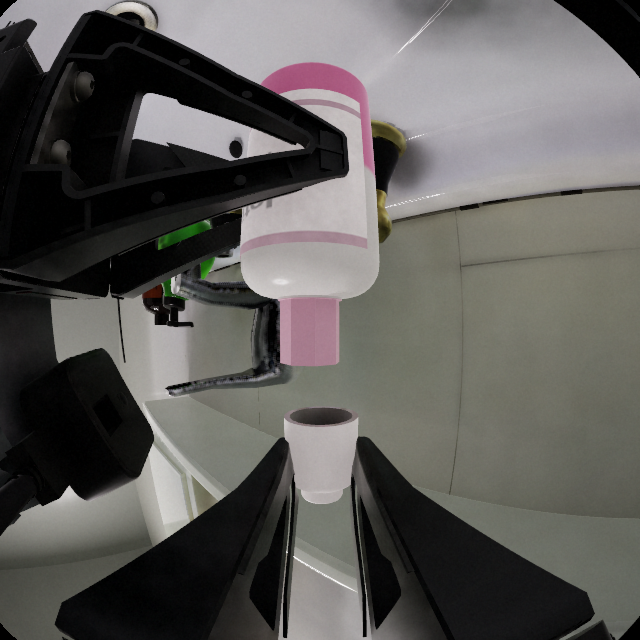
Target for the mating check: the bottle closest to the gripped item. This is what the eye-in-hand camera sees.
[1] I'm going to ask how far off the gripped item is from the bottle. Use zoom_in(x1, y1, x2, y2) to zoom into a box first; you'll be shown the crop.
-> zoom_in(220, 340, 410, 530)
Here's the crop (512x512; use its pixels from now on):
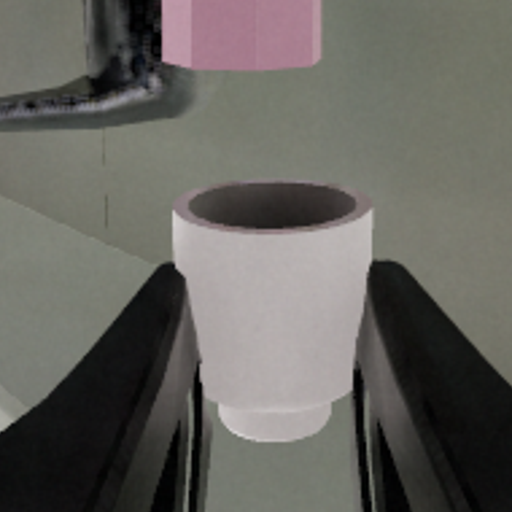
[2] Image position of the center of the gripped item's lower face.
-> (272, 203)
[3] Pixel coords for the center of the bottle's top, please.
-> (243, 60)
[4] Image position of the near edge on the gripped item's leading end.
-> (274, 234)
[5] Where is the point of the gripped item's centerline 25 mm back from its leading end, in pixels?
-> (274, 387)
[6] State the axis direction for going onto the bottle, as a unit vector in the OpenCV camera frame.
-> [-0.01, -1.00, 0.02]
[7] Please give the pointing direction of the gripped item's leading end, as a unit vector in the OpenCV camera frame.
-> [-0.01, -1.00, 0.03]
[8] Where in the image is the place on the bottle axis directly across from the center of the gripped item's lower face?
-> (244, 202)
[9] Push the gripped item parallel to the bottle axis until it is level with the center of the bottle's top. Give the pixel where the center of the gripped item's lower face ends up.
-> (271, 61)
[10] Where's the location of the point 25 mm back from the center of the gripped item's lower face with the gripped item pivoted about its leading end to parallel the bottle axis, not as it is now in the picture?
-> (273, 386)
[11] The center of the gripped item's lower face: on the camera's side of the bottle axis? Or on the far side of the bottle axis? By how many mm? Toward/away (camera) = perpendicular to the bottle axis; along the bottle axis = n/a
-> Hard to tell from this view: somewhere between 6.0 mm to the camera's side and 5.0 mm to the far side. I'd look again from closer, or from another side.
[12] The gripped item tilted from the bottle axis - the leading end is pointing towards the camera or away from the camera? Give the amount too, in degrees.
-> away, 1°
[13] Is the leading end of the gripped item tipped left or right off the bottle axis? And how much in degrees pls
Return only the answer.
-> 0°
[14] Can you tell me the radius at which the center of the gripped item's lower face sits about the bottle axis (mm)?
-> 3.3 mm
